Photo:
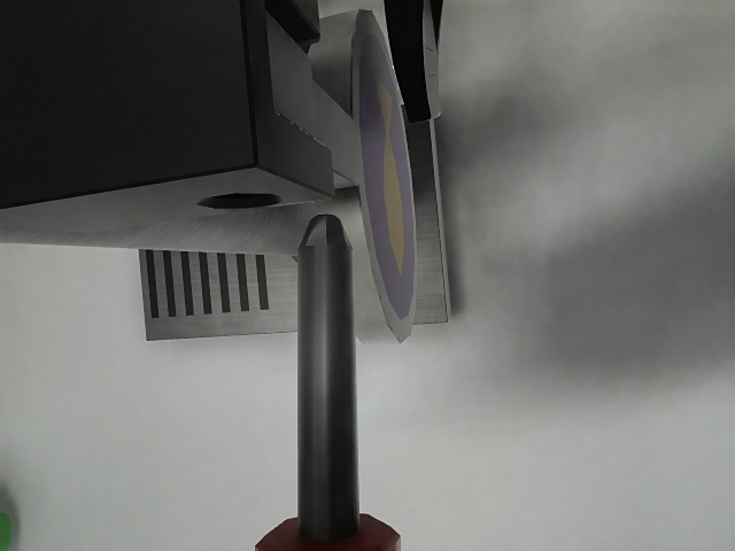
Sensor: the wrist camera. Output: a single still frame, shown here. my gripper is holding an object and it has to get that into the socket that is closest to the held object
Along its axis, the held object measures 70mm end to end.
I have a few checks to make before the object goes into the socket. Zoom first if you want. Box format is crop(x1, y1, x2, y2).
crop(150, 100, 530, 480)
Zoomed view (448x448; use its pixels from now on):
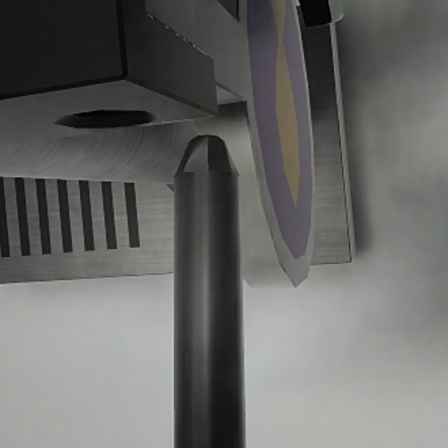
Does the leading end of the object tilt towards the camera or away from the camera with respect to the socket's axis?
Away
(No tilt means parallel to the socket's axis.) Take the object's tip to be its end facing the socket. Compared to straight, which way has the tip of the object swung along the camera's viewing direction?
Away from the camera
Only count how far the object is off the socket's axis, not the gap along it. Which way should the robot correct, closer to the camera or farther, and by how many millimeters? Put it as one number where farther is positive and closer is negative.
-1.2 mm
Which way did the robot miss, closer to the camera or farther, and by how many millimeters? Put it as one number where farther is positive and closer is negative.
+1.2 mm
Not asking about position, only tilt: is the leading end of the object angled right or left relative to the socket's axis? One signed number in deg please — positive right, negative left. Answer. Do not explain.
5.1
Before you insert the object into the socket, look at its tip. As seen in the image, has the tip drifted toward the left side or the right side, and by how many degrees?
The right side, 5.1 degrees
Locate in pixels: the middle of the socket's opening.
(107,116)
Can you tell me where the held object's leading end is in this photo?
(206,138)
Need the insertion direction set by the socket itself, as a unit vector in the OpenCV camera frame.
[-0.09, -1.00, 0.00]
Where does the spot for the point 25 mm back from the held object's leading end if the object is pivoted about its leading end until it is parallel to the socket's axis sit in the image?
(229,389)
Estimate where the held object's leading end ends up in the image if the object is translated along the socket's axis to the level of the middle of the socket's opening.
(204,112)
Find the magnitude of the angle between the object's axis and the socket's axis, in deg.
10.5°
